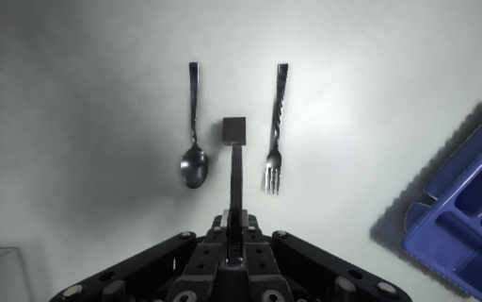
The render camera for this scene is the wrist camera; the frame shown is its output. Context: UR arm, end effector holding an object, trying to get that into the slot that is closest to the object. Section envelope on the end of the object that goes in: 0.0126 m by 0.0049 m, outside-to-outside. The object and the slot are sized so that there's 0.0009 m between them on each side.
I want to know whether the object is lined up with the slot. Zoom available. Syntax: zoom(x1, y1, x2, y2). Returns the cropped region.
zoom(180, 110, 280, 210)
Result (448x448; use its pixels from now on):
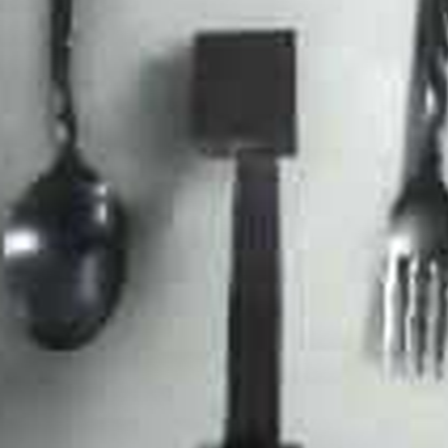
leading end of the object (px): x=256, y=152
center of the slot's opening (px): x=255, y=146
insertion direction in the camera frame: [0.00, -0.95, 0.32]
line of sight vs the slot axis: 68.3 degrees
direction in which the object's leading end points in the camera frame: [0.00, -0.76, 0.64]
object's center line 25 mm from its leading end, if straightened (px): x=256, y=238
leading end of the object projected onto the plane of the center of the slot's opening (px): x=256, y=146
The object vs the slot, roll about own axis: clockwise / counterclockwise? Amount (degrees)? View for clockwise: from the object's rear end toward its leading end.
Can't tell exactly from this view: probably between 35.0 degrees clockwise and 9.0 degrees counterclockwise. I'd look again from closer, or from another side.
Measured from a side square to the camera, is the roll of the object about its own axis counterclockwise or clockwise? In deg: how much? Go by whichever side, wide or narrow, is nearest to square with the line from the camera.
Can't tell exactly from this view: somewhere between 12.0 degrees clockwise and 32.0 degrees counterclockwise. I'd look again from closer, or from another side.
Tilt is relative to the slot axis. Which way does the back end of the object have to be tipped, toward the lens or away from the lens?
Away from the lens
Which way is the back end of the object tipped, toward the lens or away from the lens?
Toward the lens
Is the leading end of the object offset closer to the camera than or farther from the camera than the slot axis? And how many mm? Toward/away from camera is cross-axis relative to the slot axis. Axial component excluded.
Can't tell exactly from this view: probably between 10.0 mm closer and 4.0 mm farther. A closer look or another angle would help.
